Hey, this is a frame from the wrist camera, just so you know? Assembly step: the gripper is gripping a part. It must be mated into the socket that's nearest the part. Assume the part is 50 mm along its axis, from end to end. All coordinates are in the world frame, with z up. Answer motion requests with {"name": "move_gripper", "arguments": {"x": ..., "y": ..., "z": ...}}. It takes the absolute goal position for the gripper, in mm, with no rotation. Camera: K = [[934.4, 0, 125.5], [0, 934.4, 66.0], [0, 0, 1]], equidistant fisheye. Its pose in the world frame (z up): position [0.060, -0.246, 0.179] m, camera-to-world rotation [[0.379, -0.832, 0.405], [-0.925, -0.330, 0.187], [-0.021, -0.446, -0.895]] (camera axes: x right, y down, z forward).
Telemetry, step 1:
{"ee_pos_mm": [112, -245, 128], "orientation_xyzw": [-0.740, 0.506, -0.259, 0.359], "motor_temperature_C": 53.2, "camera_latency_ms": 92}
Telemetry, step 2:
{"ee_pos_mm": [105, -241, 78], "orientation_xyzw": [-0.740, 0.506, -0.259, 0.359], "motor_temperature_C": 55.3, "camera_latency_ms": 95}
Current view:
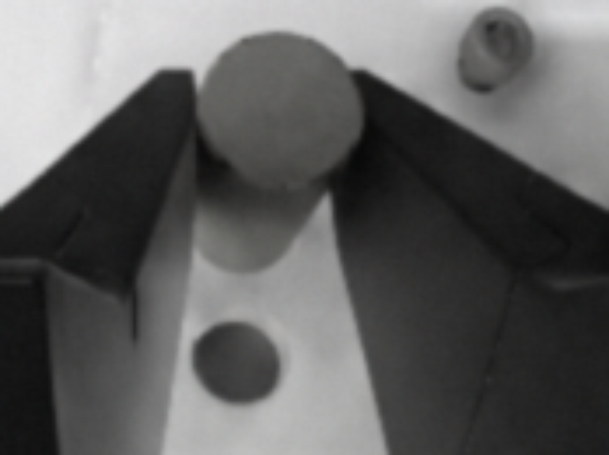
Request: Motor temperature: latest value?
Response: 55.3 C
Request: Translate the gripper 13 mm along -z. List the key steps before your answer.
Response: Now at [105, -241, 78]
Move by [0, 0, -13]
x: 105 + 0 = 105
y: -241 + 0 = -241
z: 78 - 13 = 65
Final answer: {"name": "move_gripper", "arguments": {"x": 105, "y": -241, "z": 65}}
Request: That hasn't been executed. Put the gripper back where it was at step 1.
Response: {"name": "move_gripper", "arguments": {"x": 112, "y": -245, "z": 128}}
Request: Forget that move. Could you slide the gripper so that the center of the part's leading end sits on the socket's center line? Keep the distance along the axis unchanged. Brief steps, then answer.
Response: Now at [105, -241, 78]
Move by [-13, -8, 0]
x: 105 - 13 = 92
y: -241 - 8 = -249
z: 78 + 0 = 78
Final answer: {"name": "move_gripper", "arguments": {"x": 92, "y": -249, "z": 78}}
